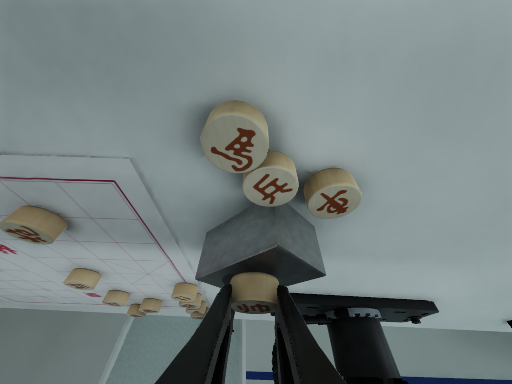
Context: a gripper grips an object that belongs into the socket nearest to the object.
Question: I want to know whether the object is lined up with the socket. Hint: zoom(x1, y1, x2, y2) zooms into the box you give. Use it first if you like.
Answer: zoom(190, 230, 330, 370)
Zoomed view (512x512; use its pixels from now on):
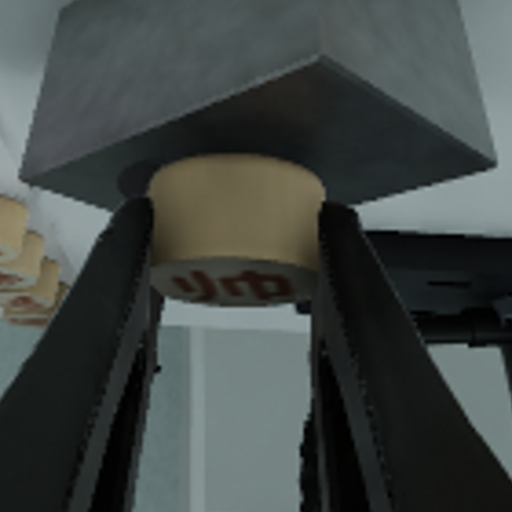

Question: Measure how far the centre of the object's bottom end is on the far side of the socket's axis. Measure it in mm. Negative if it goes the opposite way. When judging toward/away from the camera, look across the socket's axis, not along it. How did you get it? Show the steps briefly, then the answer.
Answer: Leading end at (236, 184), socket at (207, 188)
Gap along the axis ≈ 4.0 mm
Pushed straight in, it lands at (237, 155)
Its miss has a component of 33.8 px toward the camera
Scale that way ≈ 2.47 px/mm
Offset = 33.8 / 2.47 = 13.7 mm
Final answer: -13.7

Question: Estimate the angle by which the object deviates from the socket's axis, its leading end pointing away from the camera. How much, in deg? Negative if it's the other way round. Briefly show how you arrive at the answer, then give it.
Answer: Leading end at (236, 184)
10 mm back along its center line: (234, 264)
If it were straight, that would be at (234, 264)
The difference has a component of 0.1 px away from the camera
At about 2.16 px/mm, that's 0.1 / 2.16 = 0.0 mm
Its rear end leans asin(0.0 / 10) = 0° that way
Final answer: 0
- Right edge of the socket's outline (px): (297, 192)
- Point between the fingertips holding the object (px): (235, 232)
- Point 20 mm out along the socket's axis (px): (198, 339)
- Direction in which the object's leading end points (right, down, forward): [0.02, -0.71, 0.71]
